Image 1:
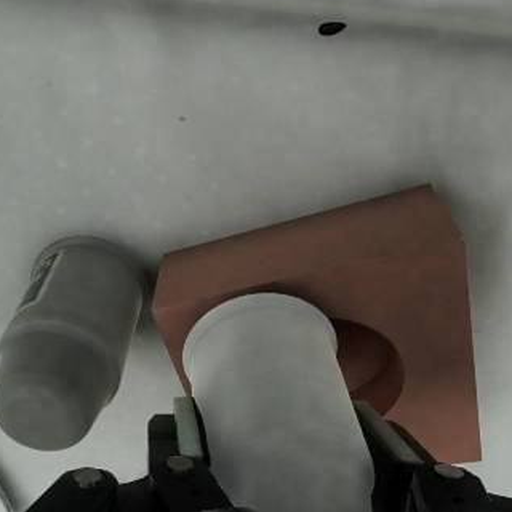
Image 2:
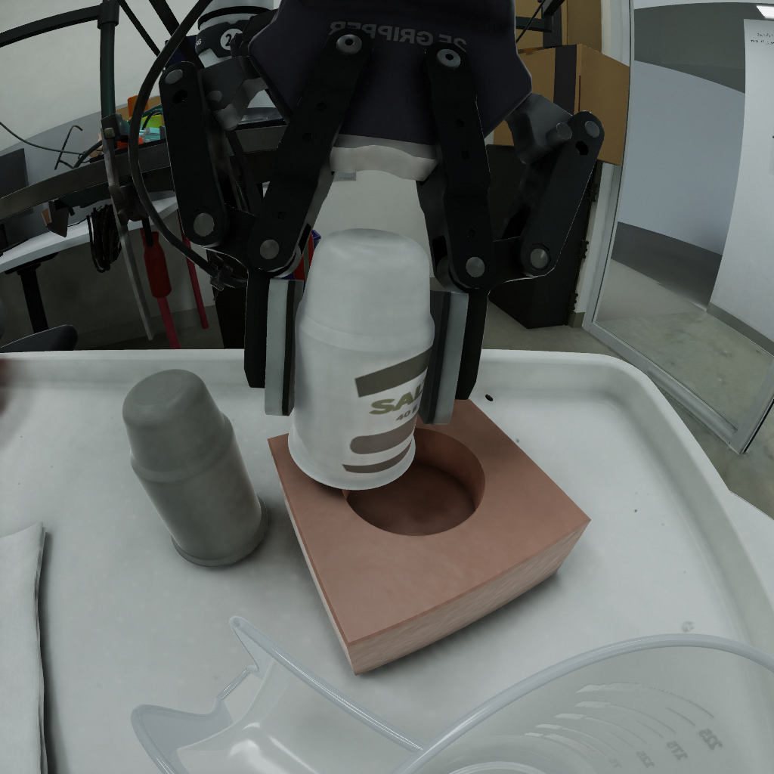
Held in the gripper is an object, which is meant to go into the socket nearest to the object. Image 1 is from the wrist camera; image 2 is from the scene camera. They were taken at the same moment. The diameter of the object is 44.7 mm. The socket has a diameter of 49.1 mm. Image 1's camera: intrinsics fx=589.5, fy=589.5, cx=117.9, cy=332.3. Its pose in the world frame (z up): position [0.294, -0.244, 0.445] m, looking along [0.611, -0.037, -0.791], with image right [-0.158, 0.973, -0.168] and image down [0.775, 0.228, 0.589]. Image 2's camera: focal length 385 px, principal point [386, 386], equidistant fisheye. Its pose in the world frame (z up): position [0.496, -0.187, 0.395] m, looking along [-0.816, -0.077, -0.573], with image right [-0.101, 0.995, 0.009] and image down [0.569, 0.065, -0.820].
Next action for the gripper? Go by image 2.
Swing the object's tail end 7° left, pivoting on its leading end. Move the object 21.3 mm right and 11.5 mm to the near side. Then push it straight in.
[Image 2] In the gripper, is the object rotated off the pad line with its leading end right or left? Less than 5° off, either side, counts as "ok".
ok
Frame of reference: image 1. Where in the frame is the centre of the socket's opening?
[319, 382]
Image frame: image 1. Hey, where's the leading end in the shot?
[257, 351]
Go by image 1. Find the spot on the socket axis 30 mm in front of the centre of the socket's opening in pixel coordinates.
[330, 454]
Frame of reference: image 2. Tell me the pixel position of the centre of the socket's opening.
[413, 475]
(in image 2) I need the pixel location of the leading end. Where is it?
[351, 443]
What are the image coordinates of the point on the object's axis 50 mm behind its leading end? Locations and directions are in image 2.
[365, 314]
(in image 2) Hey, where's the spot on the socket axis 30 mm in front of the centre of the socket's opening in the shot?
[419, 405]
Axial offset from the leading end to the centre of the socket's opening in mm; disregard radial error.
3.8 mm
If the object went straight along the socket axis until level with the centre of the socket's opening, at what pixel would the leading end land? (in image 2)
[352, 451]
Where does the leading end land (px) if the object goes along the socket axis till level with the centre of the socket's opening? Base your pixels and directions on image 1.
[257, 343]
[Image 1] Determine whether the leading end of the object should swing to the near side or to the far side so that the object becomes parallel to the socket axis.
far side
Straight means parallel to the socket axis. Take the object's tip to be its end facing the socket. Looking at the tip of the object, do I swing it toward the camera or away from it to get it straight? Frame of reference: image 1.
Away
